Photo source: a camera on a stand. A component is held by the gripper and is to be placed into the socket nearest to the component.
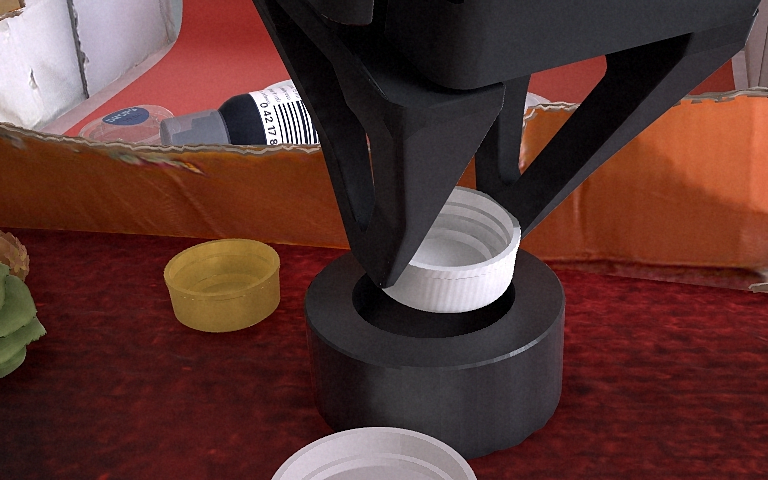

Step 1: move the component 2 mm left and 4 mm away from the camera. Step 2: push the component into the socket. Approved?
No. That move goes the wrong way. Swing the component's tail end 4.7° left and 7.4° away from the camera, pivoting on its bottom. Move the component 2 mm left and 4 mm towards the camera. Then push it straight in.
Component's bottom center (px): (441, 272)
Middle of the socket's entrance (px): (433, 292)
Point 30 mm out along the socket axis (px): (429, 176)
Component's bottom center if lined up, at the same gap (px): (432, 281)
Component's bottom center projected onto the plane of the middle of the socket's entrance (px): (441, 282)
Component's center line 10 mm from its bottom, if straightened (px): (440, 235)
